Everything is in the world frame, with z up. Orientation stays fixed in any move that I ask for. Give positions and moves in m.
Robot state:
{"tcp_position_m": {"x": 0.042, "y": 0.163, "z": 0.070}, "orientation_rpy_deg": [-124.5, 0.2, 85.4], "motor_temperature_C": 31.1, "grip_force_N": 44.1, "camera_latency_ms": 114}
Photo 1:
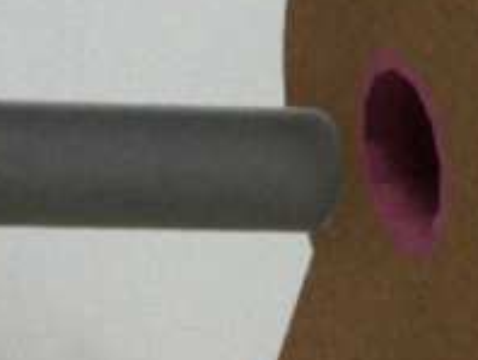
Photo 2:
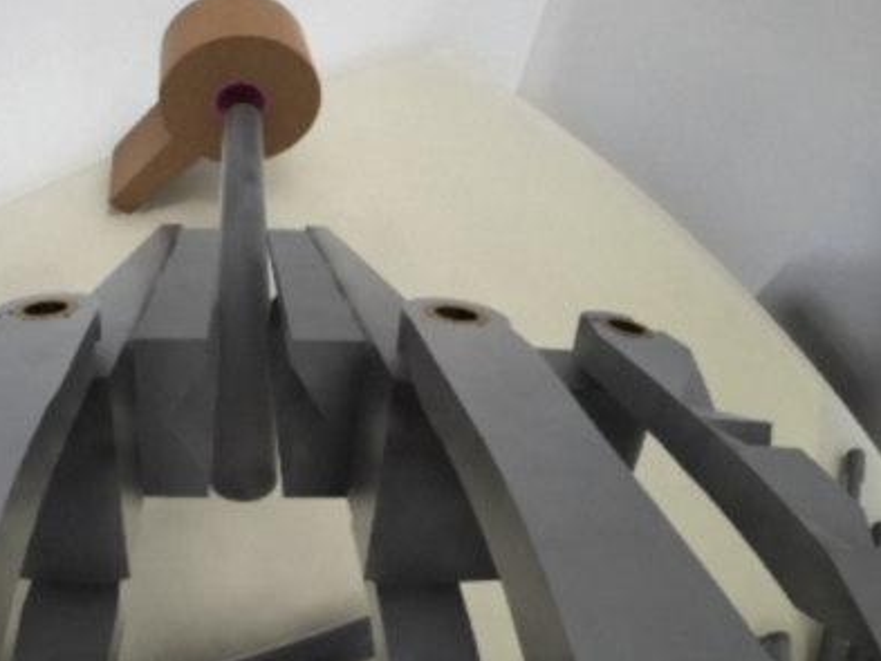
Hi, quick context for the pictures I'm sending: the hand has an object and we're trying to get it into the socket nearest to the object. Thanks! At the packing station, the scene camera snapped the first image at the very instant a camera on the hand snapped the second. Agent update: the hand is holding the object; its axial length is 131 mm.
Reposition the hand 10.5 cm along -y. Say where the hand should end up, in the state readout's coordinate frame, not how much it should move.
{"x": 0.042, "y": 0.058, "z": 0.070}
